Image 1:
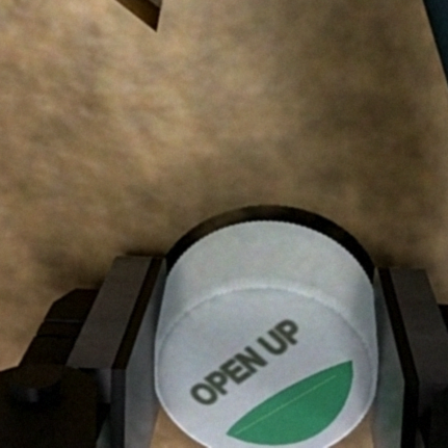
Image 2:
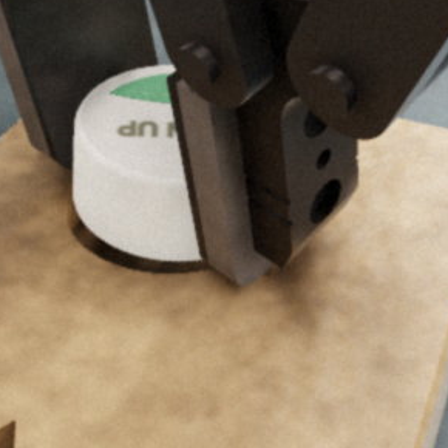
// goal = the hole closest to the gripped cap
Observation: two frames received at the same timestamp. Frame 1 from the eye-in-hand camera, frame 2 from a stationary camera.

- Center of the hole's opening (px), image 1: (266, 304)
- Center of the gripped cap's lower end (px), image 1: (268, 311)
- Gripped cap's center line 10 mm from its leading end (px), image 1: (265, 357)
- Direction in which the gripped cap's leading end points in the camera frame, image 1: [0.04, -0.40, 0.92]
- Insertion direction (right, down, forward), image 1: [-0.03, -0.39, 0.92]
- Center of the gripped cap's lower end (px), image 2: (177, 192)
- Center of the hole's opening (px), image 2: (176, 199)
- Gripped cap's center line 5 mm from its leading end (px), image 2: (179, 166)
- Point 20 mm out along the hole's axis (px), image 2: (174, 87)
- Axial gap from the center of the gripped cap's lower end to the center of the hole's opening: 1 mm
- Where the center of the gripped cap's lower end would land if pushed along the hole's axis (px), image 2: (177, 197)
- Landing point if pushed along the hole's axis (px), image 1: (268, 307)

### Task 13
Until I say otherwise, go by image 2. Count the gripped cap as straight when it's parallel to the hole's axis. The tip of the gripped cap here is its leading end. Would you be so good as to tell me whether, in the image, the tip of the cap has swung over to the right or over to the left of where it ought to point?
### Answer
It has swung 3.3° over to the left.

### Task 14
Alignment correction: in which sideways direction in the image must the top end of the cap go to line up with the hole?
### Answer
Left

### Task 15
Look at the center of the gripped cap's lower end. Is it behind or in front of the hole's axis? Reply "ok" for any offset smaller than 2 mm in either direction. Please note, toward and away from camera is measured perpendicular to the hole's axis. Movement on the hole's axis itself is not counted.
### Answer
ok

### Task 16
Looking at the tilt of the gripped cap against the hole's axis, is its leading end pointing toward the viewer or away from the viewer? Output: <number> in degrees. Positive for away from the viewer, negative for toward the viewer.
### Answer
1.7

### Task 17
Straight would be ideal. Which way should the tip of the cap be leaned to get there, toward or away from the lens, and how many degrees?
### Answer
Toward the lens, 1.7°

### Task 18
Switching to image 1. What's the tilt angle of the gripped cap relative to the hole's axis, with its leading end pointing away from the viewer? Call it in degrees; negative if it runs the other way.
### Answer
-0.9

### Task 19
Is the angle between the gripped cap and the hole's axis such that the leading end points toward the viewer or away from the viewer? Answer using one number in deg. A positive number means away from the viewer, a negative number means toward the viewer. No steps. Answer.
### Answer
-0.9
